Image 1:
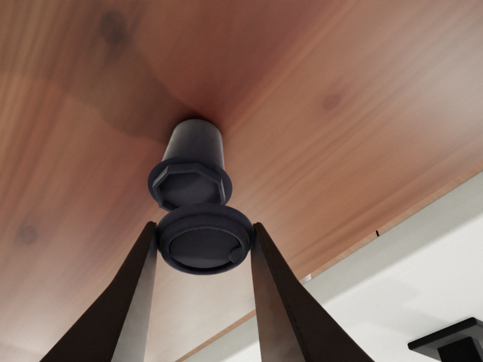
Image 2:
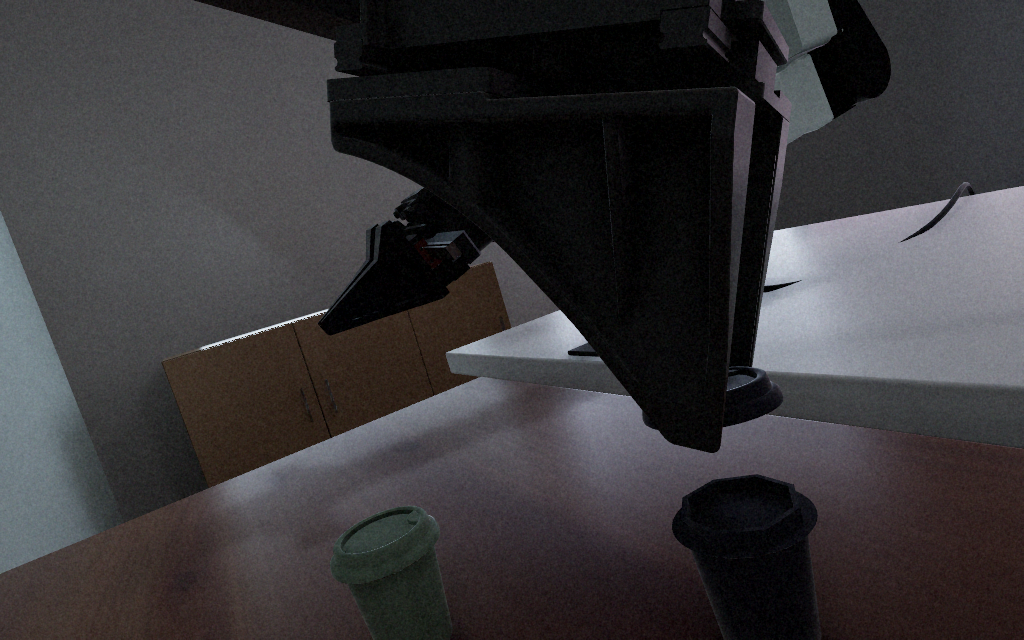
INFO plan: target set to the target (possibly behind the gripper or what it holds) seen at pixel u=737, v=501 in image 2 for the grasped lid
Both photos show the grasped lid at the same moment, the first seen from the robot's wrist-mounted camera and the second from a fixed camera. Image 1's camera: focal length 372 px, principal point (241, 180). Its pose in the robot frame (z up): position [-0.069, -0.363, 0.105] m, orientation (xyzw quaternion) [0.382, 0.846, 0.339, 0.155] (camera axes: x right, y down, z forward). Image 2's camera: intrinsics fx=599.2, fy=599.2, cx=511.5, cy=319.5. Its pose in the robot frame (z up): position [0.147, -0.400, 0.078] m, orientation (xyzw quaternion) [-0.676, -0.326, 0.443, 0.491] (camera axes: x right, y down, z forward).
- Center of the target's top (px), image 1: (189, 195)
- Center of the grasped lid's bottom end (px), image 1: (205, 235)
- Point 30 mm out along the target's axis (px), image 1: (180, 256)
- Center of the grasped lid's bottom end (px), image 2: (710, 408)
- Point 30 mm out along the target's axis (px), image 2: (709, 392)
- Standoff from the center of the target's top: 22.7 mm
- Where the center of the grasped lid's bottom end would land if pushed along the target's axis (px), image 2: (730, 486)
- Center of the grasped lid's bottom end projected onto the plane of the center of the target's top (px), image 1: (209, 191)
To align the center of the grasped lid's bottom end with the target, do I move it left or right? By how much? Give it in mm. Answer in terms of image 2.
Right, 0.7 mm
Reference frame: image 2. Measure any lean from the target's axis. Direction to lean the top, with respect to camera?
Toward the camera.
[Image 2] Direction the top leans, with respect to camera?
Away from the camera.
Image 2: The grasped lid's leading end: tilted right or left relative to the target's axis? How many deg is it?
Left, 1 deg
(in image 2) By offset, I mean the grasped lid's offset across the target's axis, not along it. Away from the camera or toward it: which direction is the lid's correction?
Toward the camera.
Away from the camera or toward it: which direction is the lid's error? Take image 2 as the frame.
Away from the camera.
